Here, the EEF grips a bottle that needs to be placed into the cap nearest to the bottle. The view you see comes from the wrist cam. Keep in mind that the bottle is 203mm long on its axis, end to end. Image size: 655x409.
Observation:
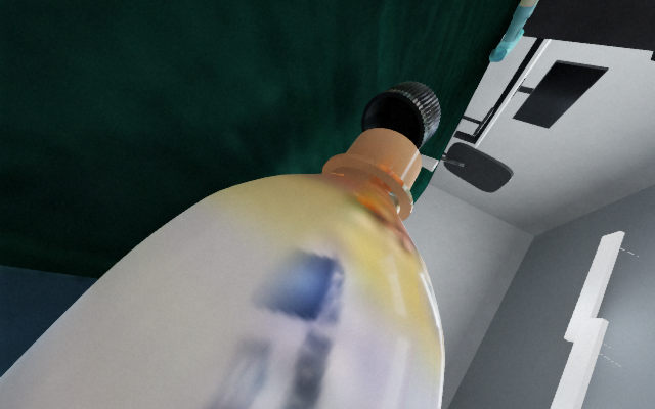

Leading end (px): (385, 158)
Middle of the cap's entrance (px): (389, 130)
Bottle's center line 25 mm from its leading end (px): (351, 212)
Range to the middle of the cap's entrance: 9.3 cm
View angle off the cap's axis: 38 degrees
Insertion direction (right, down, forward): [0.68, -0.59, 0.43]
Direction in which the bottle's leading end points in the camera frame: [0.54, -0.76, 0.37]
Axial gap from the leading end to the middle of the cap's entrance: 19.7 mm
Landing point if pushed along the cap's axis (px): (412, 134)
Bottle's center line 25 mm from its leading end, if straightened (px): (339, 198)
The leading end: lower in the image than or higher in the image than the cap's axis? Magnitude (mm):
7.5 mm lower
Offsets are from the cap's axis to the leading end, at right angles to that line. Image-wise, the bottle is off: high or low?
Low
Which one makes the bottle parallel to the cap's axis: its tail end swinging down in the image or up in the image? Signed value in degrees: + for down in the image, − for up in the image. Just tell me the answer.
-13
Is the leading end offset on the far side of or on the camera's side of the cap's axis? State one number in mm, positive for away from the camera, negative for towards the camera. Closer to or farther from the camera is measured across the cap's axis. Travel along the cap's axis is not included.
-6.8
